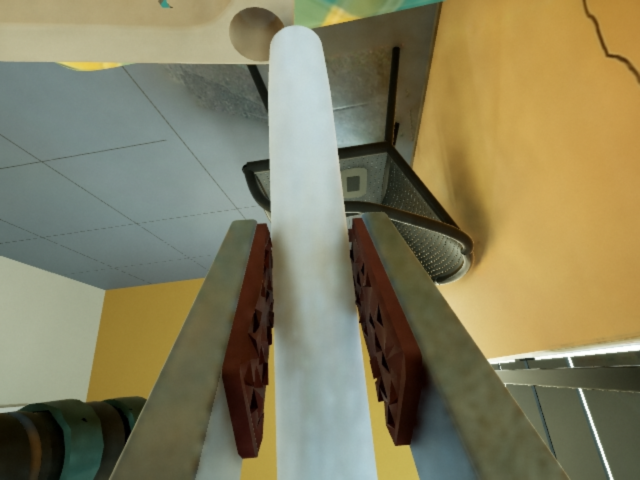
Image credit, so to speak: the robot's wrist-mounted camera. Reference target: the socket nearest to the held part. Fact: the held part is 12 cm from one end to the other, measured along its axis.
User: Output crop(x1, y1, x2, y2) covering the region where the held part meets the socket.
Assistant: crop(110, 0, 440, 330)
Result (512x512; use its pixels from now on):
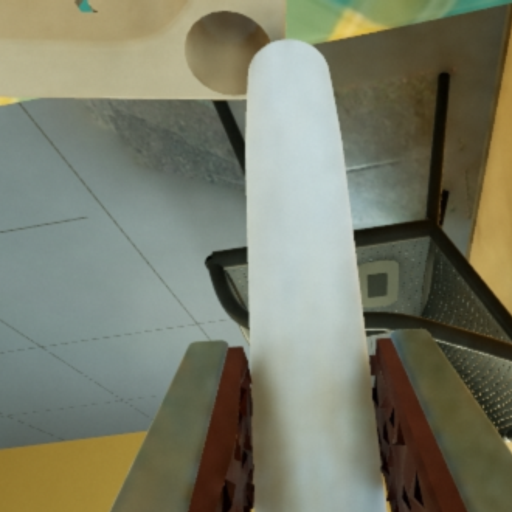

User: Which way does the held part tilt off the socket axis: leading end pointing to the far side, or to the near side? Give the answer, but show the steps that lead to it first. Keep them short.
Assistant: If it were straight, the held part would be seen about 37° from end-on
It's seen about 40° from end-on
Its rear end leans 40 - 37 = 3° to the far side, so its leading end points to the near side
Final answer: Near side

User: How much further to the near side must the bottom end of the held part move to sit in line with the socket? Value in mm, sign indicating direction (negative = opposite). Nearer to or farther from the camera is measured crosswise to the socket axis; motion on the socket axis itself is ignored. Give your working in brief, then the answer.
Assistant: Leading end at (288, 76), socket at (229, 55)
Gap along the axis ≈ 3.7 mm
Pushed straight in, it lands at (287, 62)
Its miss has a component of 5.8 px to the far side
Scale that way ≈ 5.05 px/mm
Offset = 5.8 / 5.05 = 1.1 mm
Final answer: 1.1

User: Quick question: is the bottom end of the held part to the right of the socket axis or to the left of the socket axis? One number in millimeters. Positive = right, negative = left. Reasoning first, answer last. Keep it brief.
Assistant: Leading end at (288, 76), socket at (229, 55)
Gap along the axis ≈ 3.7 mm
Pushed straight in, it lands at (287, 62)
Its miss has a component of 57.7 px right
Scale that way ≈ 5.37 px/mm
Offset = 57.7 / 5.37 = 10.7 mm
Final answer: 10.7

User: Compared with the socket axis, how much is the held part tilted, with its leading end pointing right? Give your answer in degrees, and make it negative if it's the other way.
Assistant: 0

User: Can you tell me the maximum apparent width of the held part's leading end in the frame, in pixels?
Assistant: 82 px

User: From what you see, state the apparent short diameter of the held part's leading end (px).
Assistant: 72 px

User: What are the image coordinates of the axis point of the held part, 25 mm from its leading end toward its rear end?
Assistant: (296, 183)

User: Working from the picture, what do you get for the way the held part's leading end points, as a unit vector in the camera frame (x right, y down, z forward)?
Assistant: [-0.08, -0.93, 0.35]

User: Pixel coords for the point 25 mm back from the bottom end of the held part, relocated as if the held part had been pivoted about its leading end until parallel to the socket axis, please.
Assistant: (296, 179)

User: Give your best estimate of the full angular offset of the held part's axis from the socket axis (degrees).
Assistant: 2°
